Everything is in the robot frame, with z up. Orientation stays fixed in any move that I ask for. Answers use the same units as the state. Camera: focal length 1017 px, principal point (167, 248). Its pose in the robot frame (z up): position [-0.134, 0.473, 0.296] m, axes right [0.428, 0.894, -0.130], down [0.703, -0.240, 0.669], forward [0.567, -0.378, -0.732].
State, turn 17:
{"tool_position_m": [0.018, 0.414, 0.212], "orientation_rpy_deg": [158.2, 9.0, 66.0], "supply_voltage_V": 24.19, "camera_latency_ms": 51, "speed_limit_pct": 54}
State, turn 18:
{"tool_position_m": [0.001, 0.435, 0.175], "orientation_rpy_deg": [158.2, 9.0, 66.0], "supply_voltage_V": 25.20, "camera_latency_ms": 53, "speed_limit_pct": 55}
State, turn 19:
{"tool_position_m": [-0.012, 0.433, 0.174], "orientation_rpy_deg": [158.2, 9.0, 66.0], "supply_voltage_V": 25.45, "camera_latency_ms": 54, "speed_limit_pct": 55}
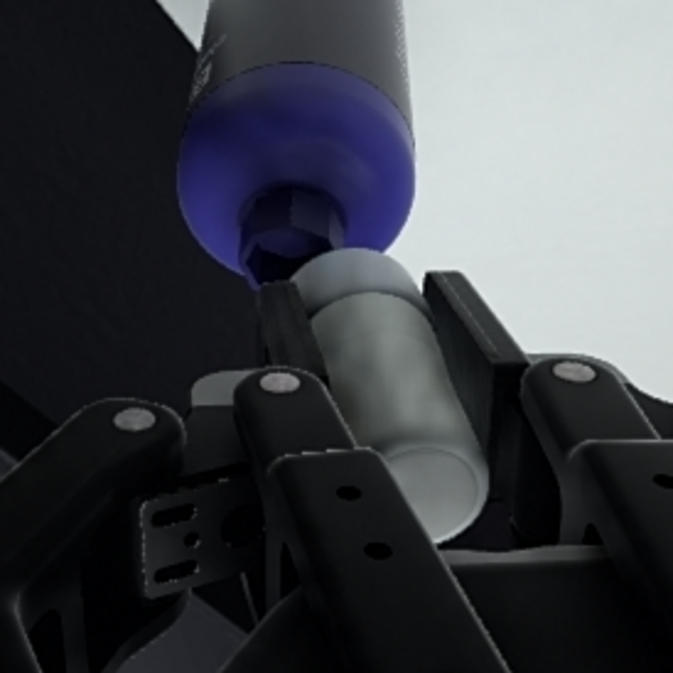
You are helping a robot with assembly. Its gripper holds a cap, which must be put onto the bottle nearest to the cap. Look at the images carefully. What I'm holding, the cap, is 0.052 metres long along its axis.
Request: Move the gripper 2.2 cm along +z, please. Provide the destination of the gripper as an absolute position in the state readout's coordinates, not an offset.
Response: [-0.012, 0.433, 0.196]
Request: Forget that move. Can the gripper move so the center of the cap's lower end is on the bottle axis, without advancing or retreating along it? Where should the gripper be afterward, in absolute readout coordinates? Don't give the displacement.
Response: [-0.013, 0.422, 0.174]
